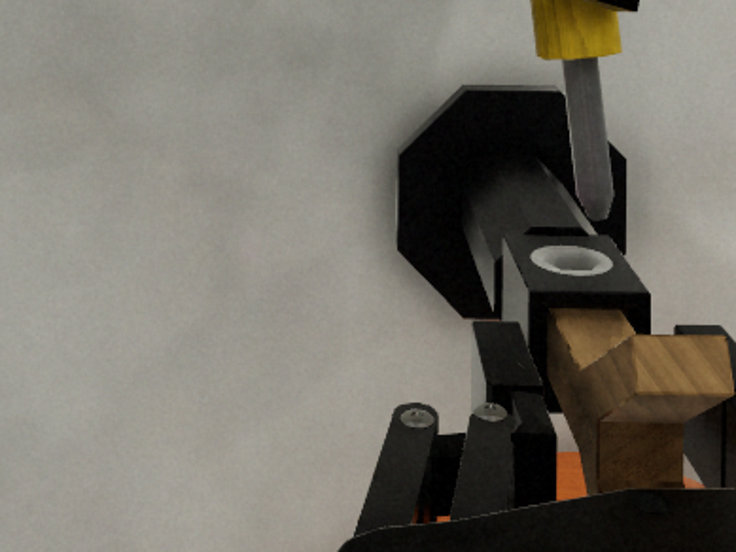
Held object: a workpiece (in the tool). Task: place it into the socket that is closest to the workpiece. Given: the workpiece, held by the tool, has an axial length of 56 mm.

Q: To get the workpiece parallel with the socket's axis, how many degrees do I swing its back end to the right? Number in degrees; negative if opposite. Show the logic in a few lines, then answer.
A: Leading end at (598, 219)
30 mm back along its center line: (577, 45)
If it were straight, that would be at (599, 47)
The difference has a component of 22.0 px to the left
At about 5.84 px/mm, that's 22.0 / 5.84 = 3.8 mm
Its back end leans asin(3.8 / 30) = 7° that way, so its leading end points to the right
=> 7

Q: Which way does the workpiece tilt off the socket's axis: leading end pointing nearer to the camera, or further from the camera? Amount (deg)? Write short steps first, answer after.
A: If it were straight, the workpiece would be seen about 72° from end-on
It's seen about 77° from end-on
Its back end leans 77 - 72 = 5° further from the camera, so its leading end points nearer to the camera
=> nearer, 5°
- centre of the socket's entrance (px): (571, 260)
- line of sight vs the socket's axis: 70°
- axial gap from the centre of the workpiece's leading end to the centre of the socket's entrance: 7.6 mm
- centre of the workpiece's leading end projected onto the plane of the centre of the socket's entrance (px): (597, 263)
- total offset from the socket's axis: 4.5 mm
